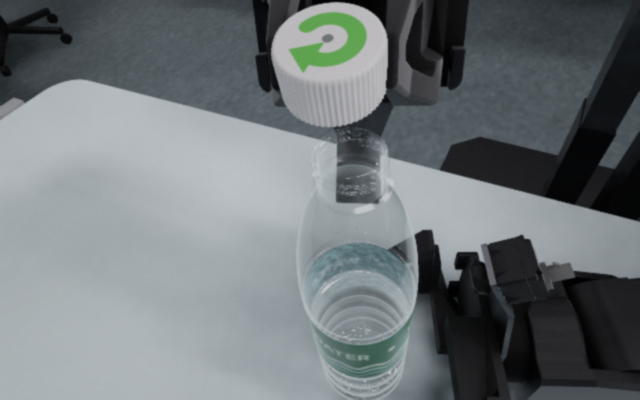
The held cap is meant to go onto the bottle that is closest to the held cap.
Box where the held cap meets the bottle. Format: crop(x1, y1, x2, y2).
crop(230, 0, 480, 250)
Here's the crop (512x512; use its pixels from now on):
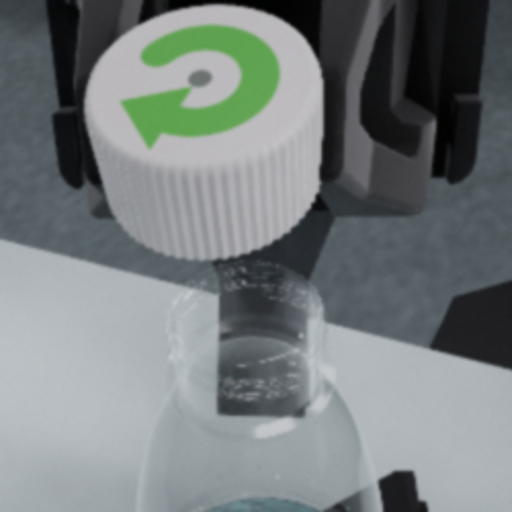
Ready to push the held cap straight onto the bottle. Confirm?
Not yet. Tilt the held cap's top 12° further from the camera, pivoting on its leading end. Shift the held cap 3.4 mm to the right and 3.8 mm further from the camera. Then push it straight on.
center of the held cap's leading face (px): (212, 174)
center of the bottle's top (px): (244, 310)
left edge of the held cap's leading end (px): (106, 186)
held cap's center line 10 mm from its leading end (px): (205, 121)
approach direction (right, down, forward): [0.10, 0.64, 0.76]
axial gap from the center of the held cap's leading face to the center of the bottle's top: 30.8 mm
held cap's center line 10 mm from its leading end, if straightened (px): (207, 111)
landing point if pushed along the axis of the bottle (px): (226, 326)
